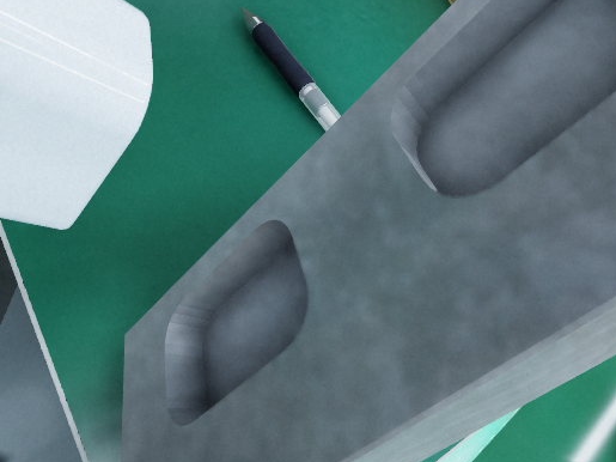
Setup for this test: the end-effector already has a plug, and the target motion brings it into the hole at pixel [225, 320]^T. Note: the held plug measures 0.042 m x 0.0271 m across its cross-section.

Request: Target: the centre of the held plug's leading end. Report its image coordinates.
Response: (103, 130)
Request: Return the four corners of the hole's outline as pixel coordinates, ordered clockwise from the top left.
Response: (163, 318), (281, 203), (319, 322), (167, 441)
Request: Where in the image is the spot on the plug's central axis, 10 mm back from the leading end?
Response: (32, 102)
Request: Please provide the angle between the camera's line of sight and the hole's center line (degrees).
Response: 58.4
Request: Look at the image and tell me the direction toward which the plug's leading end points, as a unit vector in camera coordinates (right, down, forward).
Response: [0.59, 0.15, 0.79]
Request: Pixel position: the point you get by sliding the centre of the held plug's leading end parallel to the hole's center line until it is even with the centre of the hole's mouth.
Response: (243, 204)
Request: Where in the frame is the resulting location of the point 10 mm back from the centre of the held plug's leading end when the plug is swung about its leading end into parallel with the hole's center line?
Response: (35, 94)
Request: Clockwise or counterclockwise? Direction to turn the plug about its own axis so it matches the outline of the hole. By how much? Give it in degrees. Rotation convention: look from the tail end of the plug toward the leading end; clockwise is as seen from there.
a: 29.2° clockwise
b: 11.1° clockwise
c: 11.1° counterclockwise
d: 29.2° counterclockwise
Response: c
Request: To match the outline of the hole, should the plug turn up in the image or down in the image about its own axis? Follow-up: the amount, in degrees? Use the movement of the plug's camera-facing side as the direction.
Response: 11.1° up
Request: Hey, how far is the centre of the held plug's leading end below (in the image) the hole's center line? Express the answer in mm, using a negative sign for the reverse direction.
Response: -26.9
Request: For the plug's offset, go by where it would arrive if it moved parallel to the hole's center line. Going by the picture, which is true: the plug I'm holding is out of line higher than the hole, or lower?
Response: higher
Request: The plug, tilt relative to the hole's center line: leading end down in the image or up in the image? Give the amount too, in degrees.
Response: 8.8° up
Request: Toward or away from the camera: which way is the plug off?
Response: Away from the camera
